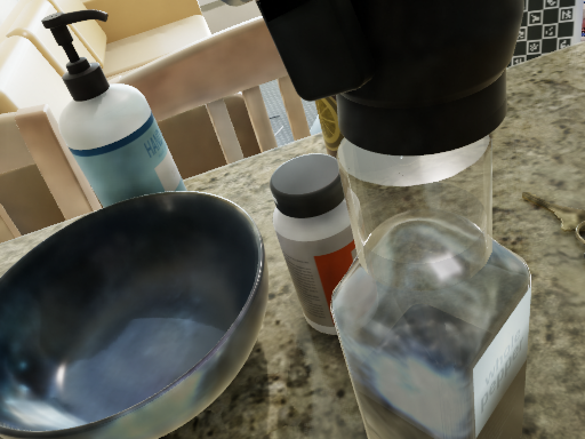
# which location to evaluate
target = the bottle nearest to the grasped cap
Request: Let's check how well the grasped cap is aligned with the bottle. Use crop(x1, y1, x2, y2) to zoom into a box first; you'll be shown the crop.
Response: crop(230, 0, 550, 320)
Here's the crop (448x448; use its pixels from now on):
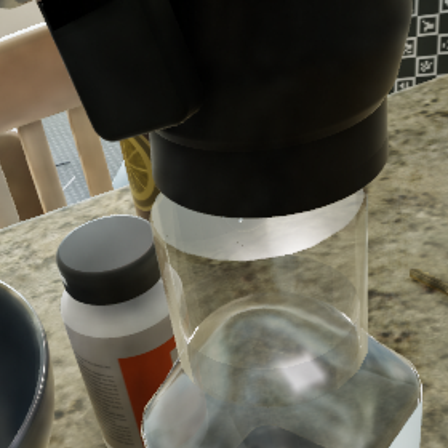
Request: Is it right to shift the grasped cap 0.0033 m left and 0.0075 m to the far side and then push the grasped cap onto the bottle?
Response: Not yet. That move goes the wrong way. Shift the grasped cap 0.0033 m left and 0.0075 m to the near side. Then push it straight on.
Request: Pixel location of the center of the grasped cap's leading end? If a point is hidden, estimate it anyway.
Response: [265, 156]
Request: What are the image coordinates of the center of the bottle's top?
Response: [253, 197]
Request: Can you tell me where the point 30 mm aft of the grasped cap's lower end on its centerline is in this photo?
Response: [257, 10]
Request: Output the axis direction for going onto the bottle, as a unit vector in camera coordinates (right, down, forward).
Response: [0.23, 0.76, 0.61]
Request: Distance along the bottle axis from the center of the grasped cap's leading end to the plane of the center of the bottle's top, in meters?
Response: 0.0049 m
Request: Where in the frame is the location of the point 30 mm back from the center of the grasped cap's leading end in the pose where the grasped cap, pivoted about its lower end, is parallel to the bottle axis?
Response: [251, 12]
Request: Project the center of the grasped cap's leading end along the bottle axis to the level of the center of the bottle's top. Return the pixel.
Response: [267, 177]
